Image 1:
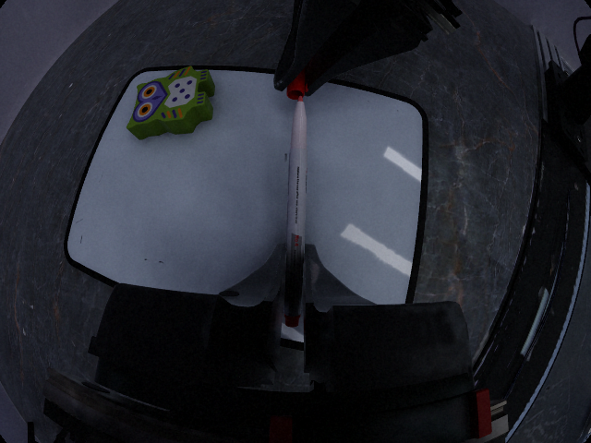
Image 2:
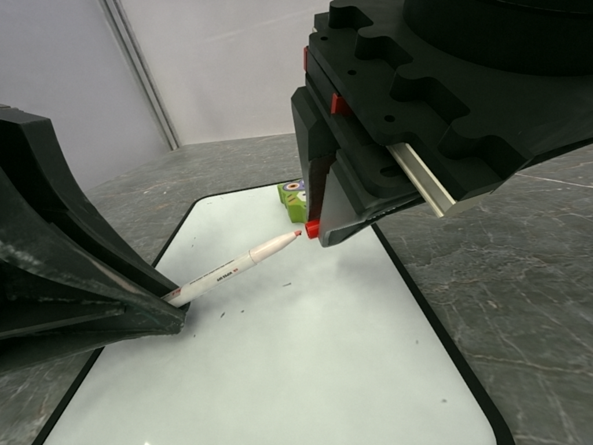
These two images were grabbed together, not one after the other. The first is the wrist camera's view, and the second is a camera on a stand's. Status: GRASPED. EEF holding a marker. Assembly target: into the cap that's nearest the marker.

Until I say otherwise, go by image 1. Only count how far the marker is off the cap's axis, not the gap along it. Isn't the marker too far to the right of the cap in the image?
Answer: Yes
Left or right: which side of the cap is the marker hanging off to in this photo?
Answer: right
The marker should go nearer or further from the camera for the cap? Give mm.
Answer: Further, 3.7 mm.
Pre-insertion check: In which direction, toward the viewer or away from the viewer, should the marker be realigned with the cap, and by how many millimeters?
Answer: Away from the viewer, 3.7 mm
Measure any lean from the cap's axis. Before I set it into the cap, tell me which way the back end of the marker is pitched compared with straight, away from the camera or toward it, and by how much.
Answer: Away from the camera by 14°
